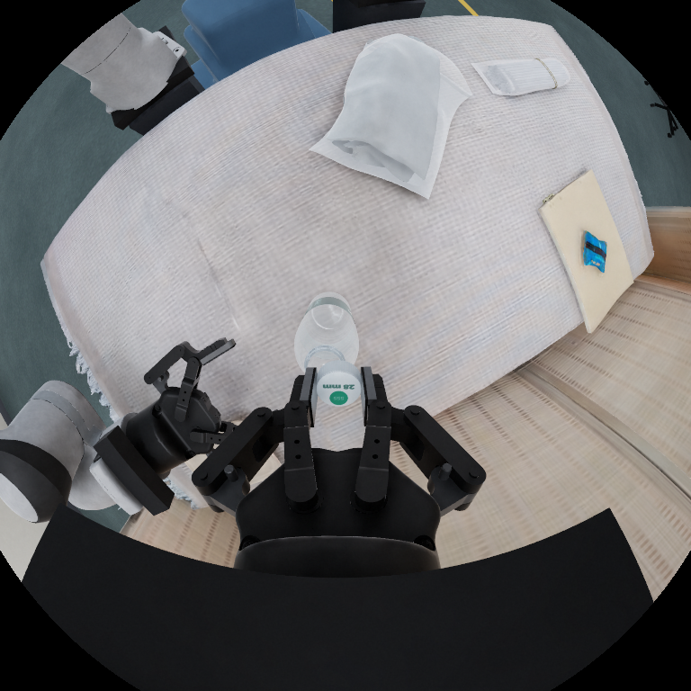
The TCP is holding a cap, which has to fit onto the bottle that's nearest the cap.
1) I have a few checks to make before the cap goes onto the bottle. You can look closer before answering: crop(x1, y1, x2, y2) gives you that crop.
crop(280, 340, 380, 440)
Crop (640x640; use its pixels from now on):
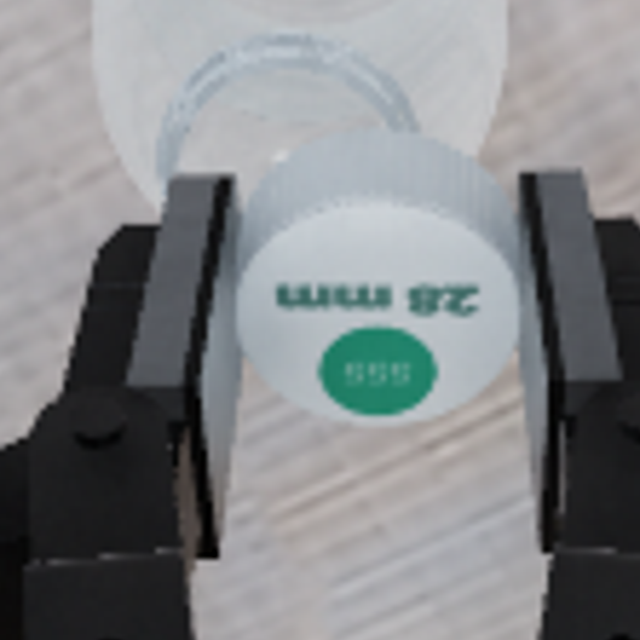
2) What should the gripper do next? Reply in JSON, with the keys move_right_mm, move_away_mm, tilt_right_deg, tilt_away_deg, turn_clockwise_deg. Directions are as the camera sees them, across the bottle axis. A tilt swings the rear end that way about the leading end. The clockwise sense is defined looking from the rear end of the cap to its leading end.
{"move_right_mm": -10.3, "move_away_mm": -1.5, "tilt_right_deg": 1, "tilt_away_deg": -12, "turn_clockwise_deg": 0}
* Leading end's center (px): [378, 246]
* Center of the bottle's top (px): [285, 216]
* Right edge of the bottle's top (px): [403, 217]
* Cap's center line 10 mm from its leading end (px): [378, 301]
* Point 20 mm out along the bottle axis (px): [279, 292]
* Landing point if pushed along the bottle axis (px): [377, 229]
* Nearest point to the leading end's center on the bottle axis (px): [284, 232]
